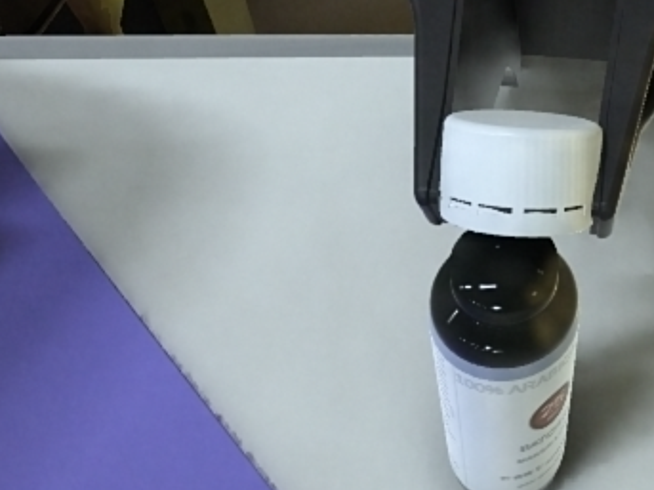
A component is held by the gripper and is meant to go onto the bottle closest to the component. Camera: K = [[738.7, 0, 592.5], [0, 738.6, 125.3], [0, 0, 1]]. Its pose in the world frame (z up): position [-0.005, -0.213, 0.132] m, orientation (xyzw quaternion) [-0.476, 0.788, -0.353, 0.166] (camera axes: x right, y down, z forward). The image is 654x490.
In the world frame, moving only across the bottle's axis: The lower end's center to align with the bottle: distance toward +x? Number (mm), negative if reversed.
+1
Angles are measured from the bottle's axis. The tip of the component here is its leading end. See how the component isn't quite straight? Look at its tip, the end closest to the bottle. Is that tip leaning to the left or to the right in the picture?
Left
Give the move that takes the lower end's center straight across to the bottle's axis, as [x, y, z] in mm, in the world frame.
[1.3, 1.6, 0.0]
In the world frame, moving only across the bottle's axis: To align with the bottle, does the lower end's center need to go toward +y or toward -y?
+y
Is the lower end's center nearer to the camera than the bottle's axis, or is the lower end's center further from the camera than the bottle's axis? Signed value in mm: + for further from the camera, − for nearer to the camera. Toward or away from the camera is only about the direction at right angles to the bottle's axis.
0
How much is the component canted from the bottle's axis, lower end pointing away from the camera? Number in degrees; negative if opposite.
-37
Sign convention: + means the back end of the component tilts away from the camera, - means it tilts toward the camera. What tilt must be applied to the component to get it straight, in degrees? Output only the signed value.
-37
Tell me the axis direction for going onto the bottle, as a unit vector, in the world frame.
[0.00, 0.00, -1.00]
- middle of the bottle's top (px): [504, 259]
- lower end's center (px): [518, 216]
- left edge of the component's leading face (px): [439, 212]
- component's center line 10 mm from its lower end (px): [522, 144]
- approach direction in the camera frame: [-0.07, 0.71, 0.70]
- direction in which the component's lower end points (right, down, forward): [-0.07, 0.99, 0.12]
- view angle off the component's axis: 76 degrees
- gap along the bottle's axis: 11 mm
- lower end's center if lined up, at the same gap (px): [503, 213]
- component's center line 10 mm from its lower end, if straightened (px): [518, 167]
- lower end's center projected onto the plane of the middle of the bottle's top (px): [517, 262]
